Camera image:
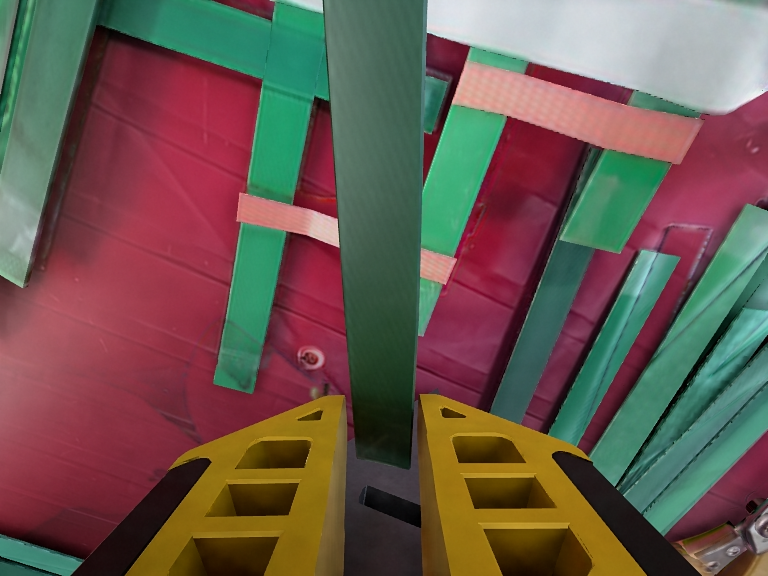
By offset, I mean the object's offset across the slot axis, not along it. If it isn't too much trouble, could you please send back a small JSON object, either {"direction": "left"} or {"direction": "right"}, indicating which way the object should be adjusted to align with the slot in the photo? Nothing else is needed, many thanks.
{"direction": "right"}
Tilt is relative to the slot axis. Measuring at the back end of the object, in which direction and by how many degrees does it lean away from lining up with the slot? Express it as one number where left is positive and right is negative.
+9°
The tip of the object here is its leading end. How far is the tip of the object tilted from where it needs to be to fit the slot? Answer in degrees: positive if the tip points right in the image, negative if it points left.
+9°
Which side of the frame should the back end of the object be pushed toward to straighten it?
Right
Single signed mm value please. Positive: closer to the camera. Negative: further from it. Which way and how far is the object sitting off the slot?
8.3
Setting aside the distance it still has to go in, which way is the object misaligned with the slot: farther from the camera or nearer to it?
Nearer
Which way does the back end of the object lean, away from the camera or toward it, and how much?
Toward the camera, 9 degrees.
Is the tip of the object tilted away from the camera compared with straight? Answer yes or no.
yes
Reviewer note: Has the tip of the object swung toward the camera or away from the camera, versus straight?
The tip has swung 9° away from the camera.
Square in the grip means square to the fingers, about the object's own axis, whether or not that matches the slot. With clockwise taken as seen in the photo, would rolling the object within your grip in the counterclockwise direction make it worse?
No
